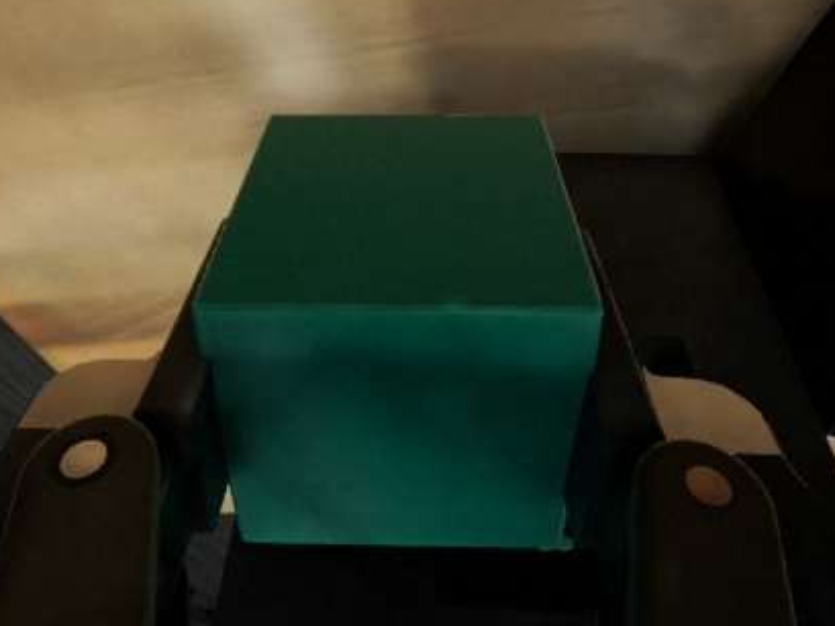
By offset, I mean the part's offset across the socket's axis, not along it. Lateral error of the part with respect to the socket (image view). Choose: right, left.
Left
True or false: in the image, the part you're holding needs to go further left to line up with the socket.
False
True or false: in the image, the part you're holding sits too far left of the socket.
True
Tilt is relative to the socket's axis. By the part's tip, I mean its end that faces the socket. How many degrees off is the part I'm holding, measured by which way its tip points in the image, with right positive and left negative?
3.0°
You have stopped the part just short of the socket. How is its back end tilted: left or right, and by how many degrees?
Left, 3.0°
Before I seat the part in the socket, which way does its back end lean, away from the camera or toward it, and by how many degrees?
Away from the camera, by 11.3 degrees.
